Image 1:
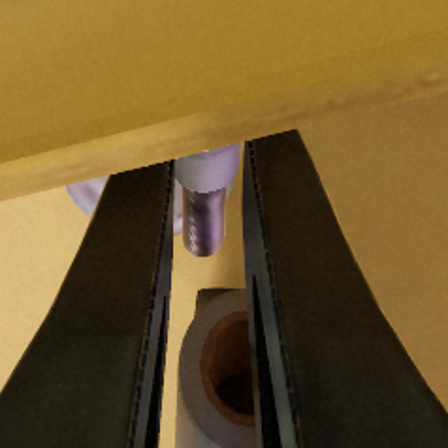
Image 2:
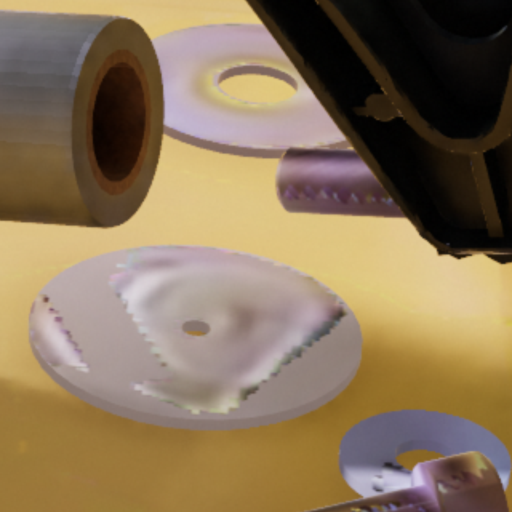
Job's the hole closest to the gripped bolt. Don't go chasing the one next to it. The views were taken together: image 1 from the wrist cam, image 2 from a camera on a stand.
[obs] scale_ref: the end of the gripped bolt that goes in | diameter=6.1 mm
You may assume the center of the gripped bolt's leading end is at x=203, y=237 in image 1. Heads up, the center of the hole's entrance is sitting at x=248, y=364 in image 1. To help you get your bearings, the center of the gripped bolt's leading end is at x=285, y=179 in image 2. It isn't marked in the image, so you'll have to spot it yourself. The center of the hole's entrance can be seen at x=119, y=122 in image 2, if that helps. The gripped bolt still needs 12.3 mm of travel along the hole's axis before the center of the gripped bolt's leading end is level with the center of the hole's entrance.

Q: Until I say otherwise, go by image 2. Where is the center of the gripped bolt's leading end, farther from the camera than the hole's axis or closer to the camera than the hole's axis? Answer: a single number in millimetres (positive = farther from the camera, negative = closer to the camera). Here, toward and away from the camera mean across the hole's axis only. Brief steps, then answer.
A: Image 2: leading end at x=285, y=179, hole at x=119, y=122
Image 1: leading end at x=203, y=237, hole at x=248, y=364
Let g be the gap along the axis, d the offset away from image 2's camera, and s the offset downward in image 2
s ≈ 4.3 mm
In image 2 it looks 15.7 mm out along the axis: 0.9 g + 0.44 d = 15.7
In image 1 it looks -8.2 mm across the axis (right is positive): -0.92 d + 0.38 s = -8.2
Solving: g = 12.2 mm, d = 10.7 mm
So: 10.7
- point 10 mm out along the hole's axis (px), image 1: x=252, y=320
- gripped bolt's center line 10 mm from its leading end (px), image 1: x=204, y=190
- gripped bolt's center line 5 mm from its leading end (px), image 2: x=335, y=181
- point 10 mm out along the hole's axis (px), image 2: x=219, y=128
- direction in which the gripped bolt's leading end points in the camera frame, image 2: [-0.95, -0.03, 0.31]
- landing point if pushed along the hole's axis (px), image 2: x=165, y=171
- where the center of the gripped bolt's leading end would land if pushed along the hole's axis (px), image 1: x=200, y=291
